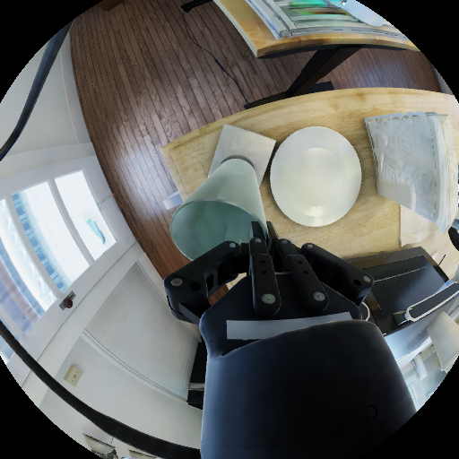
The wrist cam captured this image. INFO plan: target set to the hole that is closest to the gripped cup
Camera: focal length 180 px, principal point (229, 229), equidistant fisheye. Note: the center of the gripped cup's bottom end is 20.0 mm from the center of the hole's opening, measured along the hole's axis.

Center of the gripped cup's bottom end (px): (236, 176)
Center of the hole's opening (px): (236, 173)
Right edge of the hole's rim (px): (255, 174)
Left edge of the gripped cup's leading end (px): (217, 175)
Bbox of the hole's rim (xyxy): [217, 154, 255, 192]
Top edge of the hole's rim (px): (236, 154)
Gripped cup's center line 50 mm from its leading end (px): (231, 194)
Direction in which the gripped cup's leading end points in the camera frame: [0.16, -0.67, 0.73]
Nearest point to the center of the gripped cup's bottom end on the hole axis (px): (236, 175)
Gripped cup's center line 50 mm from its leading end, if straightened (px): (235, 182)
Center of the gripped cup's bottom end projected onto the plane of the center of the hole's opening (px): (237, 174)

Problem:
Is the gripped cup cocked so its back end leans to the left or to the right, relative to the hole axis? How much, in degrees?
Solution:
Left, 5°

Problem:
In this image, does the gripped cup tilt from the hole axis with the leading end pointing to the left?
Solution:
No

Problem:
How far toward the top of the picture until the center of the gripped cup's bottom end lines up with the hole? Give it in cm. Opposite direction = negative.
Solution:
0.14

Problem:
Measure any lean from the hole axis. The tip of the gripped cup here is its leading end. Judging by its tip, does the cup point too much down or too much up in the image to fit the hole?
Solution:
up

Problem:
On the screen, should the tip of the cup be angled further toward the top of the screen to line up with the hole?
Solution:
No
